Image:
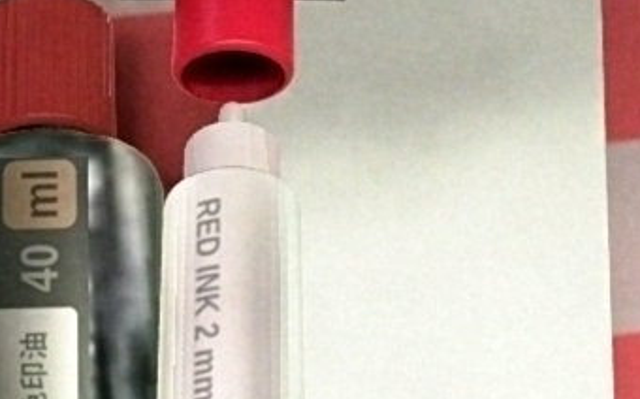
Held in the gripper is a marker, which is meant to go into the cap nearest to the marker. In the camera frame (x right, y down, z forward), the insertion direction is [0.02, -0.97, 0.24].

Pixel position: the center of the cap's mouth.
(233, 77)

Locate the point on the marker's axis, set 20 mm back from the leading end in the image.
(231, 250)

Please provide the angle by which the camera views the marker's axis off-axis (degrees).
48.0

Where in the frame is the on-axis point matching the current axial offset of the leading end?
(232, 114)

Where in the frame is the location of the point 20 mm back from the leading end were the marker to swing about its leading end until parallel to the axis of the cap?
(229, 273)

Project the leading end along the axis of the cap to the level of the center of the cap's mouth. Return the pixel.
(233, 68)

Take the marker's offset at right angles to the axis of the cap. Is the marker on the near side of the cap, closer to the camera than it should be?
Yes

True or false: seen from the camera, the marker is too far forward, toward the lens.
True

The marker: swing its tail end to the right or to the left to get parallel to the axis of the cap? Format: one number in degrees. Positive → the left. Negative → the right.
+0.5

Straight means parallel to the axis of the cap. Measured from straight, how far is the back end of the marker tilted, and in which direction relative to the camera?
14.1°, toward the camera

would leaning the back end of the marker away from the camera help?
yes
